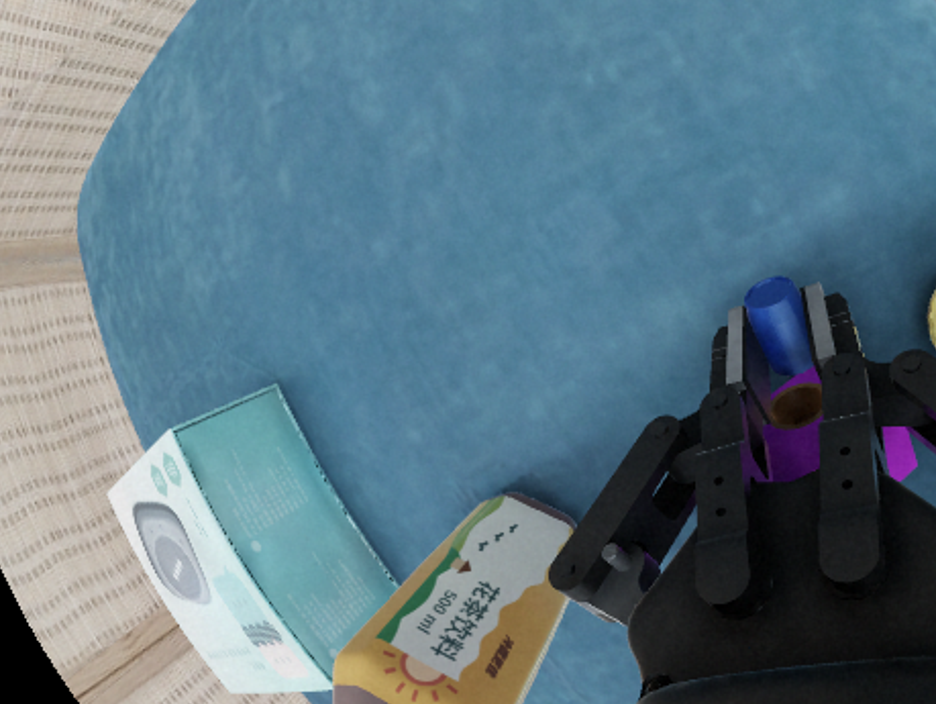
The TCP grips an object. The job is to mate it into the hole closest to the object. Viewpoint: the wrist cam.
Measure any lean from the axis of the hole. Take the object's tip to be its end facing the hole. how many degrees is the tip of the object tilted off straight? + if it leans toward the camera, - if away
-5°

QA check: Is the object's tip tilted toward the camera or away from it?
The tip is tilted 5° away from the camera.

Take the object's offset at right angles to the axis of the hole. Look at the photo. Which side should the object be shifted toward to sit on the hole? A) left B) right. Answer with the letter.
A
